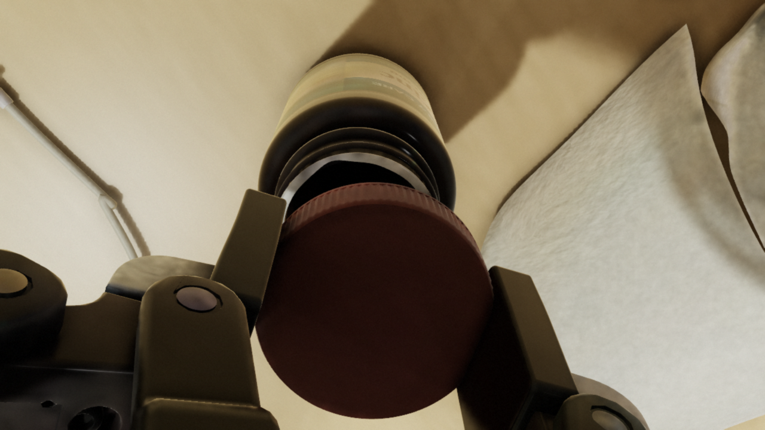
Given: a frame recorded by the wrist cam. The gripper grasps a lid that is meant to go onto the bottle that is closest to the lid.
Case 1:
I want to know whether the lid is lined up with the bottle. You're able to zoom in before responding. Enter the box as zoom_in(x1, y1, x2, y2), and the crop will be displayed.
zoom_in(230, 40, 620, 430)
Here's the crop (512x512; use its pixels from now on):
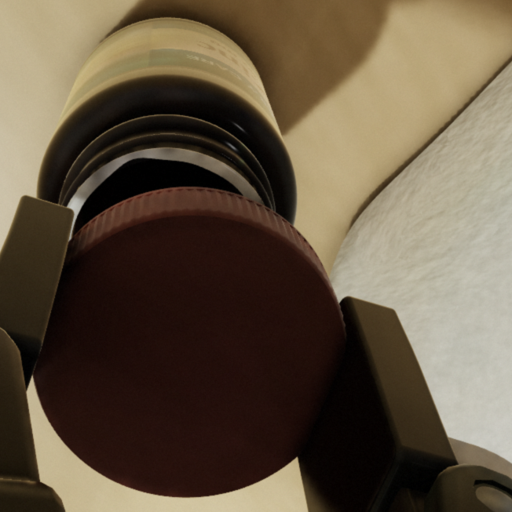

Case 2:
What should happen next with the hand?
Swing the lid's rear end 3° away from the camera, pivoting on its leading end. Move the lid 3.1 mm left and 1.4 mm toward the camera. Then guide it straight on.

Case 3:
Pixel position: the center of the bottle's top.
(166, 253)

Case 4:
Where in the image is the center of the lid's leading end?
(187, 328)

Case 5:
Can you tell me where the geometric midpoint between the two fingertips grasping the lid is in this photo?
(192, 311)

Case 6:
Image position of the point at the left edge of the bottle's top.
(55, 254)

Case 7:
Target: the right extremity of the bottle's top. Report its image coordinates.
(276, 252)

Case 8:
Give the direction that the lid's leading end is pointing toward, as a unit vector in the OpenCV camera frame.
[-0.05, -0.32, 0.95]

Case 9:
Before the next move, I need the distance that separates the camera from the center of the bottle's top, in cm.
15.6 cm

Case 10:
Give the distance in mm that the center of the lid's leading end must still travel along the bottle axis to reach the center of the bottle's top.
23.4 mm

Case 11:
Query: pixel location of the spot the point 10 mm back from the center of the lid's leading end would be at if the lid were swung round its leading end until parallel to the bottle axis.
(188, 364)

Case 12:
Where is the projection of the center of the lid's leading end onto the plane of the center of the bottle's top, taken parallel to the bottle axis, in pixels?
(185, 261)
